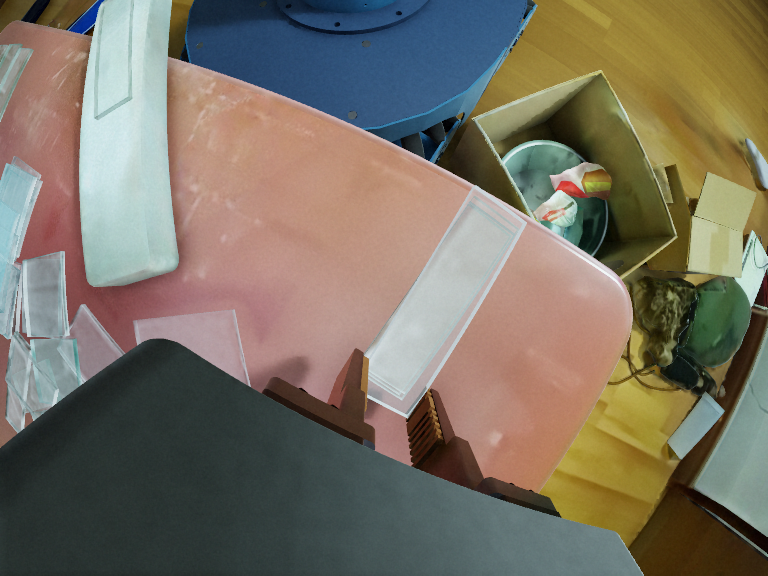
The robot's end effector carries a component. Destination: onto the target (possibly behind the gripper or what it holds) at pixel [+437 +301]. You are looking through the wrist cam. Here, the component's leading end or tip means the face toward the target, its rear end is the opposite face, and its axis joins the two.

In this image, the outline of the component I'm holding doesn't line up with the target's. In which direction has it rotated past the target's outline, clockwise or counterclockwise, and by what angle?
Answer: Counterclockwise, 3.0°.
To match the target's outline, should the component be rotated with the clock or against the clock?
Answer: with
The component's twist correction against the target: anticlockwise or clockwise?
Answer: The twist correction is clockwise.
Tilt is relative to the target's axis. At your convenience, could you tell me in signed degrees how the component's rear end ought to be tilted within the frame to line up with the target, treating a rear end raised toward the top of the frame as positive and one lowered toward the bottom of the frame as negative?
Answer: +2.8°
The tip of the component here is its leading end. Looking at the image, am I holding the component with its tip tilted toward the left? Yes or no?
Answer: Yes
